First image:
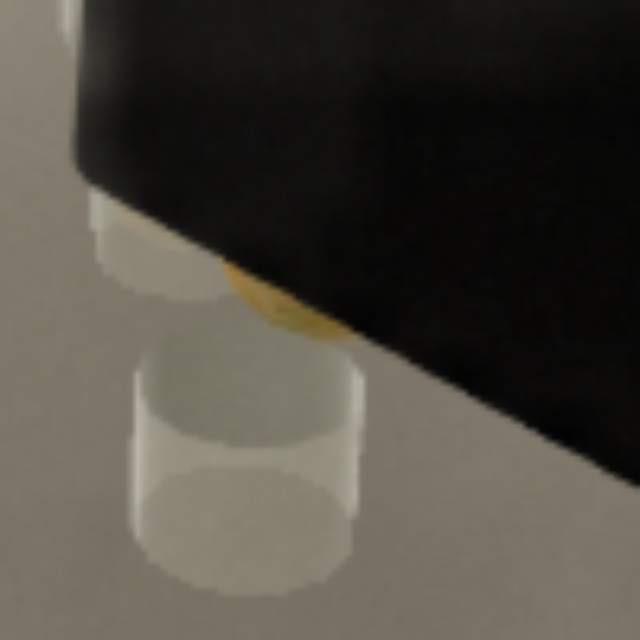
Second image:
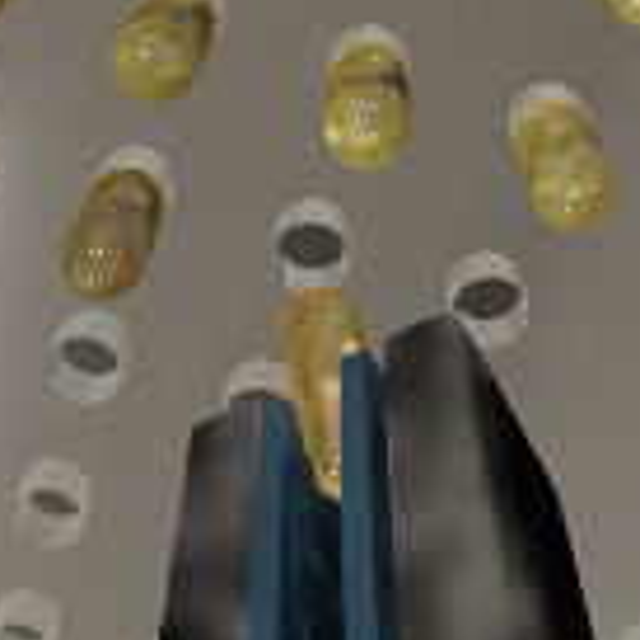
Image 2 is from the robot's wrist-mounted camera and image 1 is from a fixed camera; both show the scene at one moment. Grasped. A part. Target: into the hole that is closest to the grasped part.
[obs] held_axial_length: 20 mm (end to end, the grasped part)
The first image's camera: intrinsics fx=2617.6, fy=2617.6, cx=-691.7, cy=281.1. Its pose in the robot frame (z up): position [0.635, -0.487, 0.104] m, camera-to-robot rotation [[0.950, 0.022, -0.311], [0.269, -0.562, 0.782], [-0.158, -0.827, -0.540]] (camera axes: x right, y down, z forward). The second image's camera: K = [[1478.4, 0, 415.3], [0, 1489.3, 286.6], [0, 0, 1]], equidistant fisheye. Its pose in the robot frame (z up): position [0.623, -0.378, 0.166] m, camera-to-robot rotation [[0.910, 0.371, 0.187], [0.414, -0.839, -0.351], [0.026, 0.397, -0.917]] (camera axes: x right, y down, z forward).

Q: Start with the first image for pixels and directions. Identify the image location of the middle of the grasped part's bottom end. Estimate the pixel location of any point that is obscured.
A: [290, 299]

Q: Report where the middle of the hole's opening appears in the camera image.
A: [248, 382]

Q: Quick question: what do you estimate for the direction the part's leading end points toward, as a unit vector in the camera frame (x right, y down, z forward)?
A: [-0.09, 0.61, 0.79]

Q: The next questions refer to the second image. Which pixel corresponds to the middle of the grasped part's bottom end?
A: [312, 298]

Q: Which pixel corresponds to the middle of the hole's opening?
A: [310, 259]

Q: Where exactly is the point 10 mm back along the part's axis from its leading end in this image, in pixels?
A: [334, 393]

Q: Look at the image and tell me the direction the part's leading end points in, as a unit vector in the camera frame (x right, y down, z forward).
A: [-0.21, -0.69, 0.69]

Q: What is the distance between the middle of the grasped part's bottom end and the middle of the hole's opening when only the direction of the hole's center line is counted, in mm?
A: 3.9 mm

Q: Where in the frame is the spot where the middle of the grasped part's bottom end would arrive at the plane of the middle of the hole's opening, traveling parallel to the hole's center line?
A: [314, 278]

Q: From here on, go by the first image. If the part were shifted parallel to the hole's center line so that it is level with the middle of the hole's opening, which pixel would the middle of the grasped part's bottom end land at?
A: [284, 412]

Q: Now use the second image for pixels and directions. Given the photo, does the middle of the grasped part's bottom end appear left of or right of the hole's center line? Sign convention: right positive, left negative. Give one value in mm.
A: 0.5

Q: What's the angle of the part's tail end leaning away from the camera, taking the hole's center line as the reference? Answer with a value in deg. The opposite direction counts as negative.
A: 20

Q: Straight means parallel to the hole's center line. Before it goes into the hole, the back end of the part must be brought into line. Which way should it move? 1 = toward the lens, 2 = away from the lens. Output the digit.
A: 1

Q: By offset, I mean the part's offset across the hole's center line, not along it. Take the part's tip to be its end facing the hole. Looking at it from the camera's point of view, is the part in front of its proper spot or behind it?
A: behind

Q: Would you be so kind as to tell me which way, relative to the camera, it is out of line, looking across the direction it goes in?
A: Away from the camera
